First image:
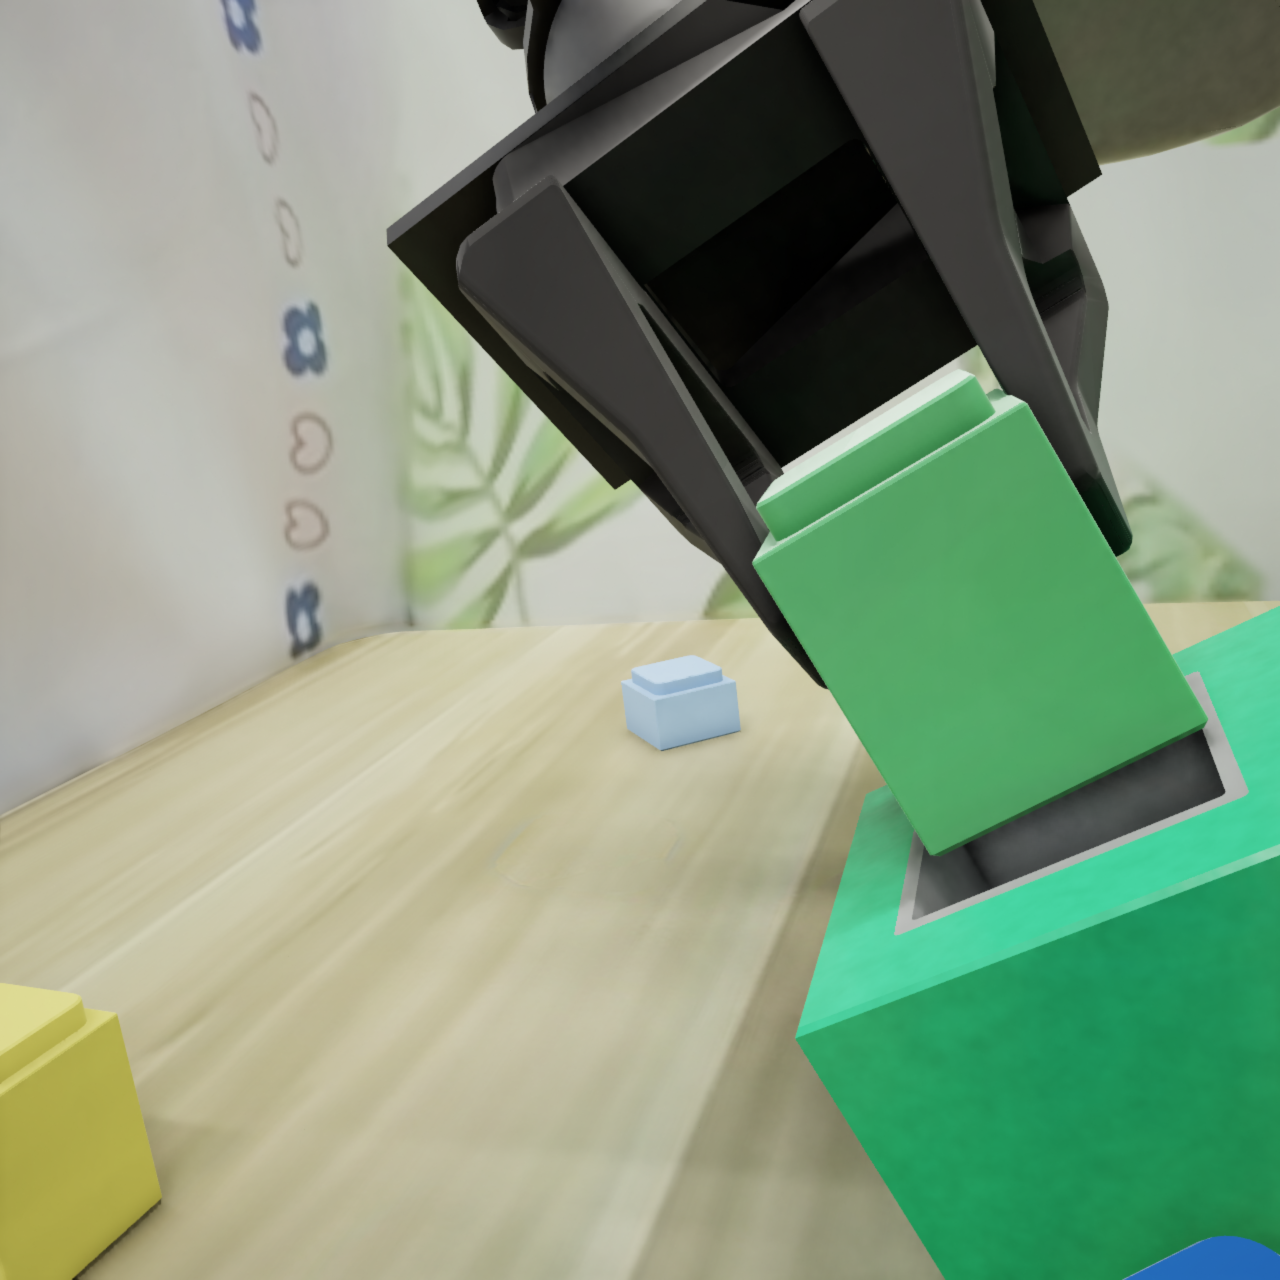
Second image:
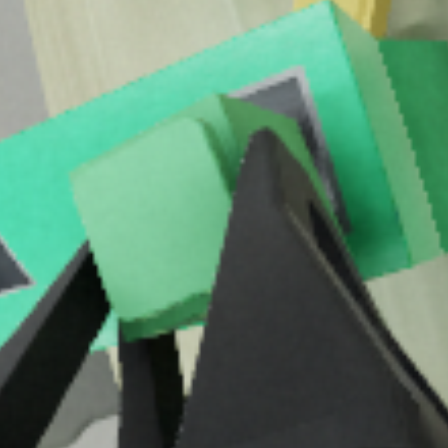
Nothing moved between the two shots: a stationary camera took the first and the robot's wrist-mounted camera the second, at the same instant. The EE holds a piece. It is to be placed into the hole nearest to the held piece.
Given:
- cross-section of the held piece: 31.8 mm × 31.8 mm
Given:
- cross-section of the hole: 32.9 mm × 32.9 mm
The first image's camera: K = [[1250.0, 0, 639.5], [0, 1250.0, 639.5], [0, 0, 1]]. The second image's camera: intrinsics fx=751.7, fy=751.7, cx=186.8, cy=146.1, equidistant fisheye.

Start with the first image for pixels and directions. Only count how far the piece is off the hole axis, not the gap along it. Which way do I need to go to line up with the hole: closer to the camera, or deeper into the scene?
Closer to the camera.
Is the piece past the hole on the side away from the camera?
Yes
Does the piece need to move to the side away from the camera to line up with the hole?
No
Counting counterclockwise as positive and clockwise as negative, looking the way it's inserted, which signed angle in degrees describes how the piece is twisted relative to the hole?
7°
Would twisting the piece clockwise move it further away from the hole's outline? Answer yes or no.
No
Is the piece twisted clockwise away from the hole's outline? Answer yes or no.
No
